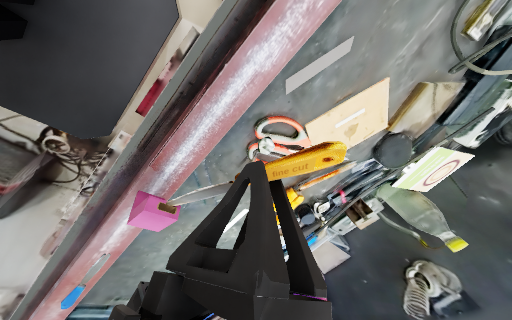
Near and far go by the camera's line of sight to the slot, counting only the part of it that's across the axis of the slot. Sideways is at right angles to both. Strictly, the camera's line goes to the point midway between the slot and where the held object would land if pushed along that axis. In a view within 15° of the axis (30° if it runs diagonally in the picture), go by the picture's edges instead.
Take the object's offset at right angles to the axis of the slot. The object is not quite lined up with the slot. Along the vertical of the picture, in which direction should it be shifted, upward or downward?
Downward

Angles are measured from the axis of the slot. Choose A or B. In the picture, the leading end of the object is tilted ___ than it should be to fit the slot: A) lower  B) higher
B
